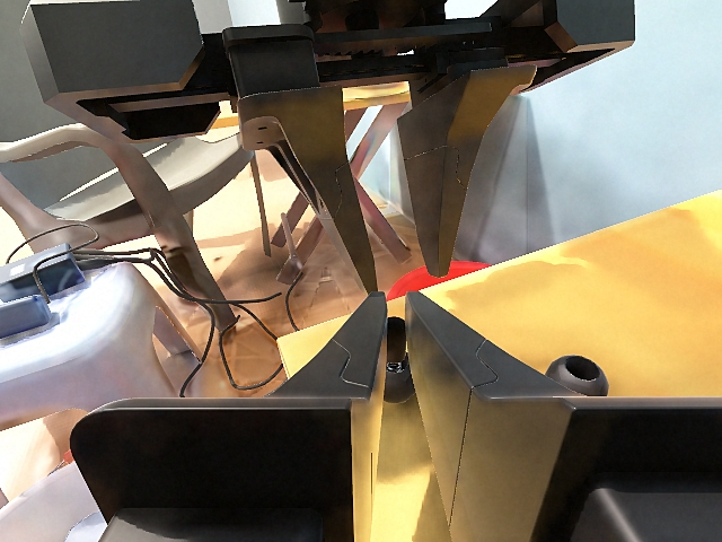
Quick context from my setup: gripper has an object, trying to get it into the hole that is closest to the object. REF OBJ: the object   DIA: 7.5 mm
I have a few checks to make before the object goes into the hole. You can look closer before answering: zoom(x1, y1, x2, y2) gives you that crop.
zoom(330, 300, 450, 420)
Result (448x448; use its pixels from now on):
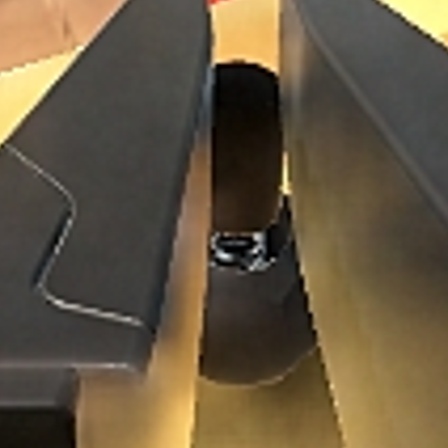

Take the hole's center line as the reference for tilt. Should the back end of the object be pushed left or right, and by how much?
Left, 2°

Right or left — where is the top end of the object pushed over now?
It is pushed over to the right.

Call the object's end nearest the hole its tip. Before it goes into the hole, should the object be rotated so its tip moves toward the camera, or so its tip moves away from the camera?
It should be rotated so its tip moves away from the camera.

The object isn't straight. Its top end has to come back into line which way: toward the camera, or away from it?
toward

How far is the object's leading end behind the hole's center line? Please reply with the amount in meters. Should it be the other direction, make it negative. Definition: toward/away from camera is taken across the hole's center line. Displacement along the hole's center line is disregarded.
-0.0020

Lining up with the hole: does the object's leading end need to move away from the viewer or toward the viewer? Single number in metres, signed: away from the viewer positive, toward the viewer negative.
0.0020
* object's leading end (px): (235, 209)
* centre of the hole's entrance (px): (238, 226)
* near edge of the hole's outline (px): (239, 268)
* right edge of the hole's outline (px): (290, 227)
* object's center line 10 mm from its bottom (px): (238, 111)
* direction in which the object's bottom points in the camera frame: [0.01, 0.90, 0.44]
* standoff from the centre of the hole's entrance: 0.0045 m
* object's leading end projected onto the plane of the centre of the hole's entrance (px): (236, 244)
